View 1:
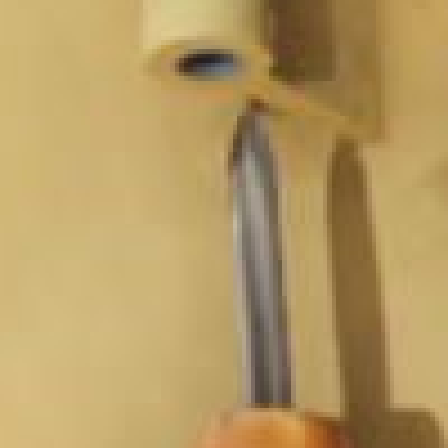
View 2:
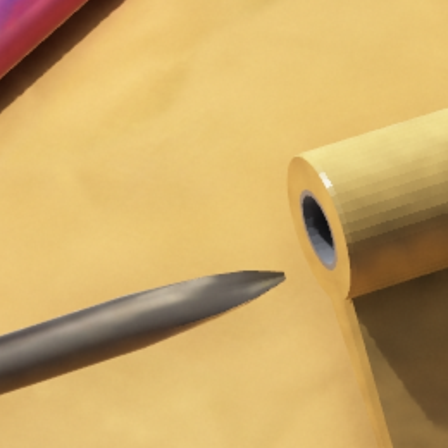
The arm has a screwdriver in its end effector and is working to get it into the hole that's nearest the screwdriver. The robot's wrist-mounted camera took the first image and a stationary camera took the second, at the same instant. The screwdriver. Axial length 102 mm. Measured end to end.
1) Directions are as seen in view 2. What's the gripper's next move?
Move the screwdriver 3 mm toward the top of the picture and 3 mm to the far side. Then guide it straight in.
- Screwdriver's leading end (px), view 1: (249, 107)
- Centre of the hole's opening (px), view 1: (208, 65)
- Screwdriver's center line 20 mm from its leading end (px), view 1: (255, 263)
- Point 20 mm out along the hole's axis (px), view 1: (214, 218)
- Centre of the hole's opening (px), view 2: (318, 228)
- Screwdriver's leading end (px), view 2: (284, 275)
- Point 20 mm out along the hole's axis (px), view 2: (136, 286)
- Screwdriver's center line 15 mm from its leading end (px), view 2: (145, 318)
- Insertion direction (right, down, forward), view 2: [0.93, -0.27, 0.23]
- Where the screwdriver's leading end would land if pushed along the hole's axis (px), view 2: (337, 259)
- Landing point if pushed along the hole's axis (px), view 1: (247, 64)
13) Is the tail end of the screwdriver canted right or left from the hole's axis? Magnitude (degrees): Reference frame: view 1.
0°
